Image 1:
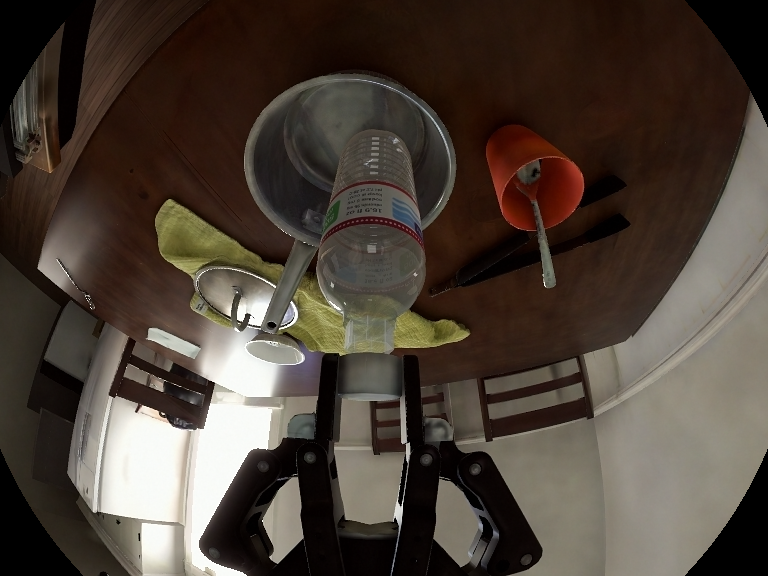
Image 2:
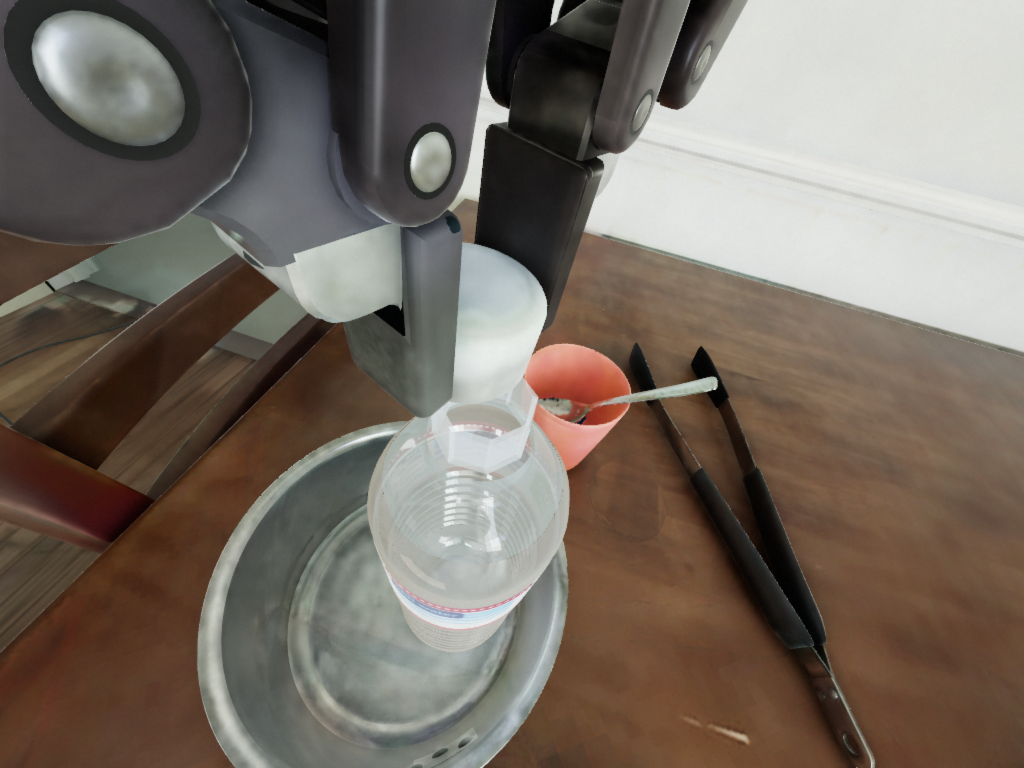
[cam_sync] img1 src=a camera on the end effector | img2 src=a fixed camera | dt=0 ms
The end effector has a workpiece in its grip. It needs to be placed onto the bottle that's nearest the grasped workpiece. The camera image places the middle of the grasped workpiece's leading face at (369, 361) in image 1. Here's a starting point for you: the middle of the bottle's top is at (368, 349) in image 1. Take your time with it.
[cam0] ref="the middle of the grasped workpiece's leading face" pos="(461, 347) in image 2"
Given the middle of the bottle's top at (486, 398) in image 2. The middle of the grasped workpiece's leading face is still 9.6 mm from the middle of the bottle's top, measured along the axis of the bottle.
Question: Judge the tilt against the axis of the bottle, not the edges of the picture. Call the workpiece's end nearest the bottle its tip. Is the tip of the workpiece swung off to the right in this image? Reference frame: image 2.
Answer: No.

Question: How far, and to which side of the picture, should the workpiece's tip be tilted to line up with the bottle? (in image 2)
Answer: 5° to the right

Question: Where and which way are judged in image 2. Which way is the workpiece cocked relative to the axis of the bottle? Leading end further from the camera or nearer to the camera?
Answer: Further

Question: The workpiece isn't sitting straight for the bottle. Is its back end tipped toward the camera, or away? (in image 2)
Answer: Toward

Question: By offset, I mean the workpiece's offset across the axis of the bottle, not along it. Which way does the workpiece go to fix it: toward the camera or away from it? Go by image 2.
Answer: Toward the camera, 6.0 mm.

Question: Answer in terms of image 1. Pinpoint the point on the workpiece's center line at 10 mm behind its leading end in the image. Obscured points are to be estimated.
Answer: (368, 382)

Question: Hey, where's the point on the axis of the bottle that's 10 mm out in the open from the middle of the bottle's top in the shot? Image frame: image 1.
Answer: (368, 368)

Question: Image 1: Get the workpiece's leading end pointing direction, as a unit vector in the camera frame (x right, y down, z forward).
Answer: [0.00, -0.87, 0.49]

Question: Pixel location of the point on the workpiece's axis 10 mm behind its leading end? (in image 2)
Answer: (467, 313)

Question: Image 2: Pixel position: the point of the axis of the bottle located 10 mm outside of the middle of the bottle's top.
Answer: (491, 369)

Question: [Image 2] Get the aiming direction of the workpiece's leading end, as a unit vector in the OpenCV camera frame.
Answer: [-0.23, 0.59, 0.77]

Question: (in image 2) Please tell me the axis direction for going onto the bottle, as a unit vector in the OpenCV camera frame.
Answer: [-0.15, 0.65, 0.74]

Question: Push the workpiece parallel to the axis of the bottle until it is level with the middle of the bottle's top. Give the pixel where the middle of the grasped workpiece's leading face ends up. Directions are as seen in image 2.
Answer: (459, 376)

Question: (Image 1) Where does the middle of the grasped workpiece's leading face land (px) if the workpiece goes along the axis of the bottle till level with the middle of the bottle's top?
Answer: (369, 342)
